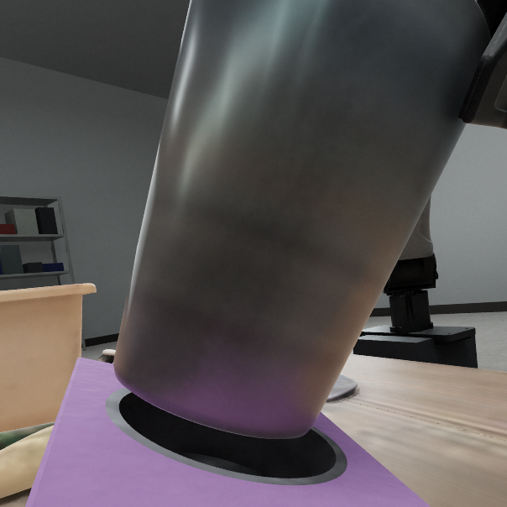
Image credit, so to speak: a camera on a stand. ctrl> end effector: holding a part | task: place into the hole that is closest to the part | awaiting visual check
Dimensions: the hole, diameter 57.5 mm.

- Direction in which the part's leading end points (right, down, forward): [-0.34, 0.94, -0.01]

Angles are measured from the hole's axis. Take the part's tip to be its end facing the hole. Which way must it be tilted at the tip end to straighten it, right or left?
right

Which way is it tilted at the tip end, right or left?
left
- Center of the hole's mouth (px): (233, 425)
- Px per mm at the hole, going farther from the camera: 1.2

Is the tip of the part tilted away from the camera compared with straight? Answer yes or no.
no

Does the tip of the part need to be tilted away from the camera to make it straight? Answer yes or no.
yes
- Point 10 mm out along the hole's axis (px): (244, 389)
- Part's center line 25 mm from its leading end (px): (247, 308)
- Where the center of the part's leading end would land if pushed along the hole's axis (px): (207, 424)
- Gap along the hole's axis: 6.3 mm
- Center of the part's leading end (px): (214, 400)
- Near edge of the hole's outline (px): (223, 469)
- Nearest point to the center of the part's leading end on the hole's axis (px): (240, 402)

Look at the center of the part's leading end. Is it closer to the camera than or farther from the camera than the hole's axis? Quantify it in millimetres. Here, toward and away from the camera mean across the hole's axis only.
4.4 mm closer
